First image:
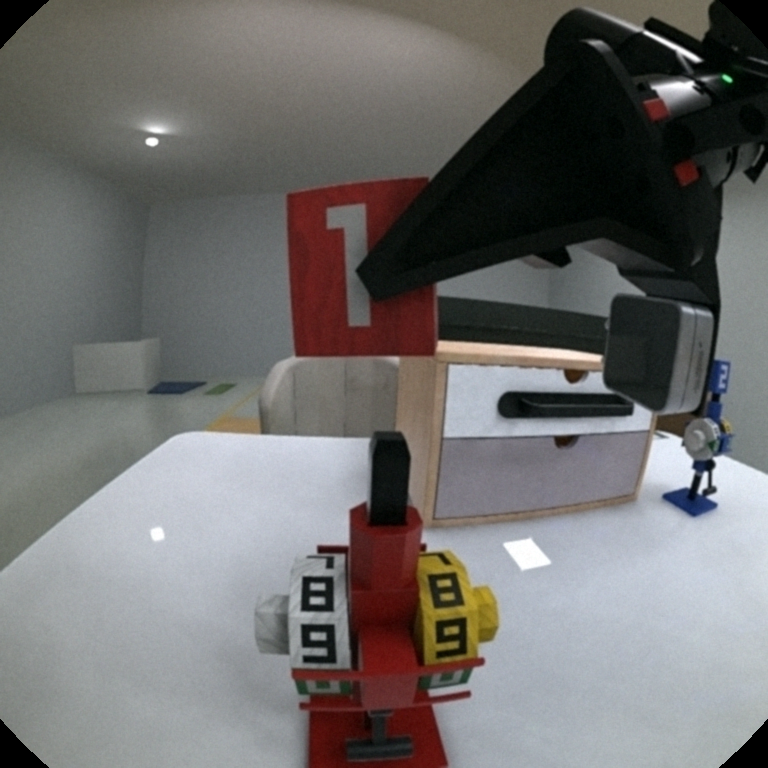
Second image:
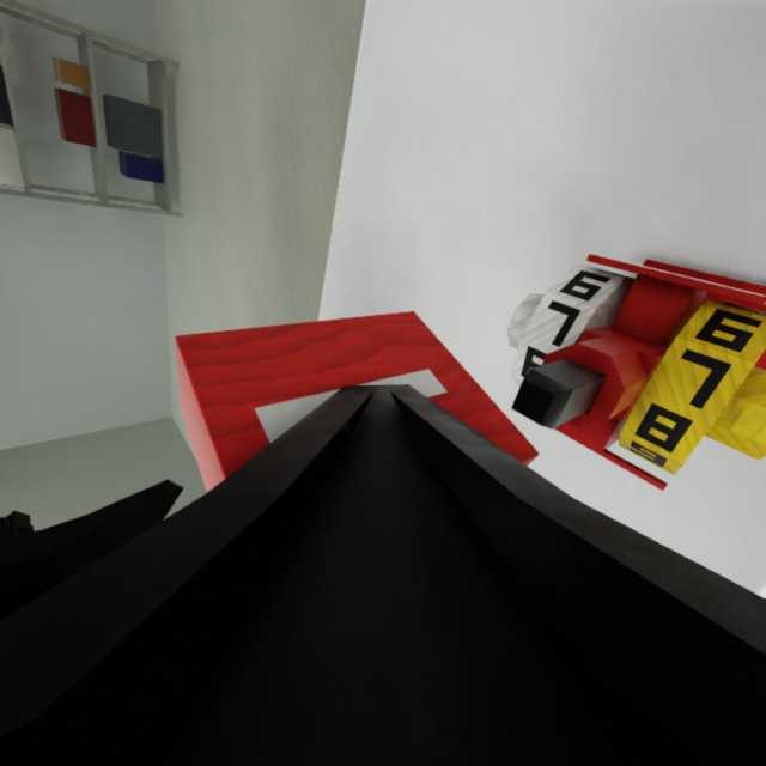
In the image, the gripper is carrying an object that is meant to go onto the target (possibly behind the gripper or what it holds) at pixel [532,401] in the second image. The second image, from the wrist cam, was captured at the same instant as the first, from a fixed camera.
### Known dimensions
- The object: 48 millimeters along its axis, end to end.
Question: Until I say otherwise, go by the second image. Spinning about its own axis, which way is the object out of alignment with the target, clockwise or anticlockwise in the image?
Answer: It's out clockwise.
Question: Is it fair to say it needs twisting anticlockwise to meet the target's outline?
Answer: Yes
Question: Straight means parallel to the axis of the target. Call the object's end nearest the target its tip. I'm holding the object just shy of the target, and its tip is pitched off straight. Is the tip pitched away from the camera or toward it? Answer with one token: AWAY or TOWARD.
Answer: TOWARD
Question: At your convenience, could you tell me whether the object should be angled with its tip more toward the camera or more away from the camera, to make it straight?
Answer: Away
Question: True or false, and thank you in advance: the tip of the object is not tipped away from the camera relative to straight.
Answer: True
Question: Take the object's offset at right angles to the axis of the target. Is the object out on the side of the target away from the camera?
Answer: Yes
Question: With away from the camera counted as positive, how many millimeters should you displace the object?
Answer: -4.0 mm
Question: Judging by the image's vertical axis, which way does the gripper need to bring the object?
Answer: Down
